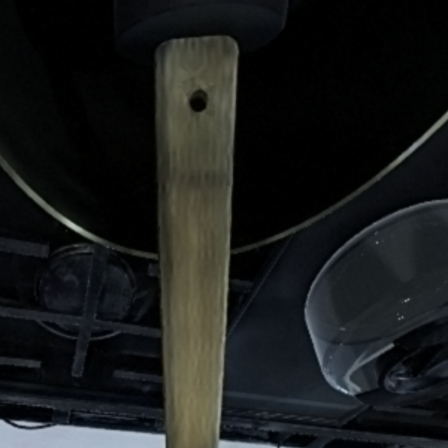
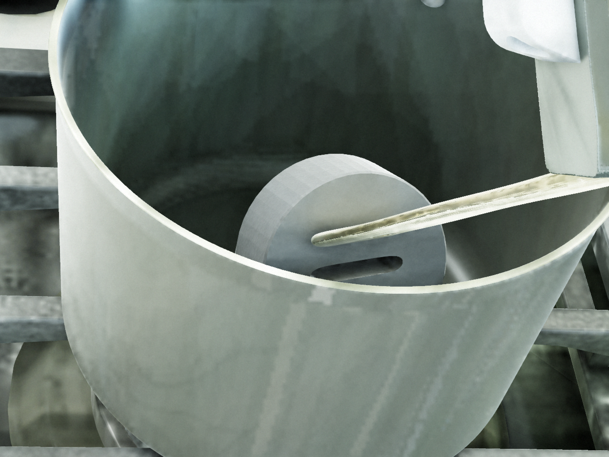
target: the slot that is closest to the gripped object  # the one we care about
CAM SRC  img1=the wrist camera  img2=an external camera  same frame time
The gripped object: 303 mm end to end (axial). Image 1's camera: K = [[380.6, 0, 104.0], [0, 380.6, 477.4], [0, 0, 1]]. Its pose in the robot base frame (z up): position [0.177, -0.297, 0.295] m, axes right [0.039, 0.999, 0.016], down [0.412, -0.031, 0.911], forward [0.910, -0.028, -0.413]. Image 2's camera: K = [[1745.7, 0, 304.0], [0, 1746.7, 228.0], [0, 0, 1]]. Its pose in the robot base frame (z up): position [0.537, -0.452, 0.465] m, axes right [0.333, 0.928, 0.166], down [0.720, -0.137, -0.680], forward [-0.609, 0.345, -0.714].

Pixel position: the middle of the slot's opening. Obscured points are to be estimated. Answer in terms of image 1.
(196, 40)
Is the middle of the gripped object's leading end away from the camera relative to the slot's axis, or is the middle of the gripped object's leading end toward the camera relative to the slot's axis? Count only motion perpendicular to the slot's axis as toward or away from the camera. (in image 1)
Toward
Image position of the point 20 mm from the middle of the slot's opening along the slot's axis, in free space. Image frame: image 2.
(384, 289)
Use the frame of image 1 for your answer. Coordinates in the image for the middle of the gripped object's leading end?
(195, 42)
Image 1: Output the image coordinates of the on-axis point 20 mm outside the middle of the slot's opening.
(191, 115)
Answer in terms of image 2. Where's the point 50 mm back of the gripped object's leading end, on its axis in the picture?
(424, 213)
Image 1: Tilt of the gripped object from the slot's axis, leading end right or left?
Left
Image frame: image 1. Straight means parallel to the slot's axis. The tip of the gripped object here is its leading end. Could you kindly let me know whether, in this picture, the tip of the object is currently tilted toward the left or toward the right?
The tip is tilted toward the left.
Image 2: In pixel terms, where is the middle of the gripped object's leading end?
(353, 235)
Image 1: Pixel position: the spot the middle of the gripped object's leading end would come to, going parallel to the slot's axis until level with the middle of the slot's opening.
(196, 27)
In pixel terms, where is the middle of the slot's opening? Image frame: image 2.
(356, 269)
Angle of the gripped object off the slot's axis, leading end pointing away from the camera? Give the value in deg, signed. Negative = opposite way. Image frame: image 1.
+22
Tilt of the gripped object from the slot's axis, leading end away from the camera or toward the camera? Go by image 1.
Away
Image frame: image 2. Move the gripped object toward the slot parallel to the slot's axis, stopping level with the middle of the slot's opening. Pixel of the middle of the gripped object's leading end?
(348, 231)
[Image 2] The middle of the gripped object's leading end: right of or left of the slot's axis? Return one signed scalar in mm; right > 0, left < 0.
-3
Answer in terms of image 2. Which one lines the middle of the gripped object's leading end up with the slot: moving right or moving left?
Right
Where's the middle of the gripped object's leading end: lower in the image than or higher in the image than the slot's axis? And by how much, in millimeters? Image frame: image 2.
Higher, 12 mm
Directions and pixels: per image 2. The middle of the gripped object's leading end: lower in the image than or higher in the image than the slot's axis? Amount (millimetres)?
Higher, 12 mm
